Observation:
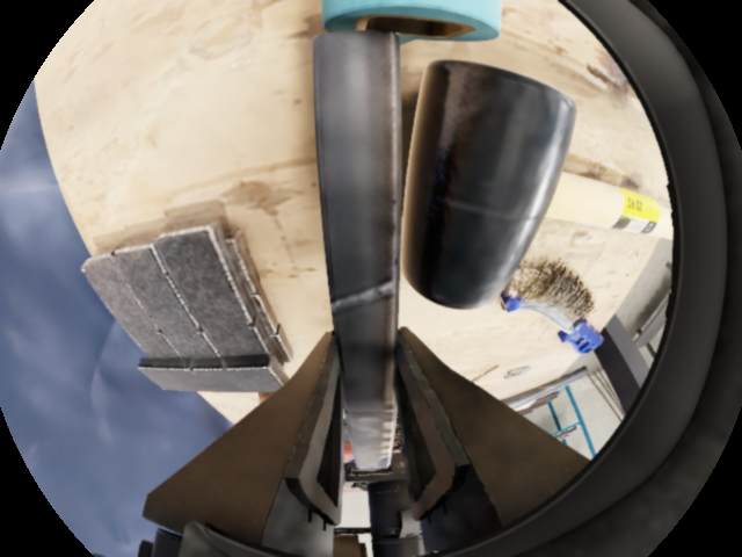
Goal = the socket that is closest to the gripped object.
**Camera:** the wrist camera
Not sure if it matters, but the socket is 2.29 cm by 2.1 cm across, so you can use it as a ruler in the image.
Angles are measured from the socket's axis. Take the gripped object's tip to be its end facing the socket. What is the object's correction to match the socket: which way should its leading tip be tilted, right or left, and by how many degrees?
Right, 2 degrees
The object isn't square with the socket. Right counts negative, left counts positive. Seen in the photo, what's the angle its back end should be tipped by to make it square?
2°
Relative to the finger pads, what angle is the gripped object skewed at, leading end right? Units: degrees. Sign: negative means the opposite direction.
0
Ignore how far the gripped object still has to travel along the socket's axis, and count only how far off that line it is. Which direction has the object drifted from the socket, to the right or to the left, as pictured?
It has drifted to the left.
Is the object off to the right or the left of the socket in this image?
The left
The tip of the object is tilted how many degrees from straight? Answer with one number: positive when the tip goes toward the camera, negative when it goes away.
-11°
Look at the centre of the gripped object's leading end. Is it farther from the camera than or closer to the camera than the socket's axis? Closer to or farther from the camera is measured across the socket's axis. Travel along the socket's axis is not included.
closer
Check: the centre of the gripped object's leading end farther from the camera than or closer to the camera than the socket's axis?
closer
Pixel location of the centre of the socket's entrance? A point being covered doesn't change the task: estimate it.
(411, 27)
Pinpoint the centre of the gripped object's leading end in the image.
(355, 41)
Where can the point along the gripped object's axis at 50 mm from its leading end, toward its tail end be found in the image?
(362, 226)
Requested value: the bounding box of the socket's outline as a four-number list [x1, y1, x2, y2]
[363, 16, 469, 37]
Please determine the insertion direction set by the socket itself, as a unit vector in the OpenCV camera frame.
[0.00, -0.75, -0.66]
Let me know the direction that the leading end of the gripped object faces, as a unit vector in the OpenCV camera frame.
[-0.02, -0.86, -0.50]
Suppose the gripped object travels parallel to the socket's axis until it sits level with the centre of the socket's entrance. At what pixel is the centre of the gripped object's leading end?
(355, 23)
